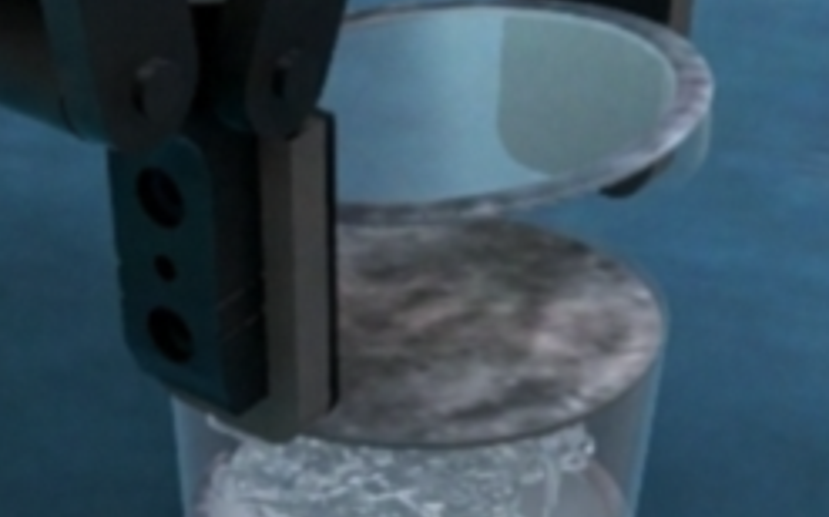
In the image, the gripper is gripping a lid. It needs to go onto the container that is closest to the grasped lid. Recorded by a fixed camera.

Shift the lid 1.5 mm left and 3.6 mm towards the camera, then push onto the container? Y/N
No. Swing the lid's top 5.5° right, pivoting on its lower end. Then make that move, and guide it straight on.
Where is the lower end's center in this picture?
[432, 147]
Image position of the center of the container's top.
[413, 315]
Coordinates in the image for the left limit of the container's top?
[164, 310]
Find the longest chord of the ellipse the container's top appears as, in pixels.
505 px
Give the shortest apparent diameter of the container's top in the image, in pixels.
239 px
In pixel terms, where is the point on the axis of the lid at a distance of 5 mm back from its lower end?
[430, 105]
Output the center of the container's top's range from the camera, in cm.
24.4 cm
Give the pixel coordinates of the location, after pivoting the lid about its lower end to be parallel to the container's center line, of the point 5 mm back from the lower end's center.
[434, 104]
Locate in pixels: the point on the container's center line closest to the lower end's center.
[418, 160]
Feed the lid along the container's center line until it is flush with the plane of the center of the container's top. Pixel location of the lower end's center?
[426, 300]
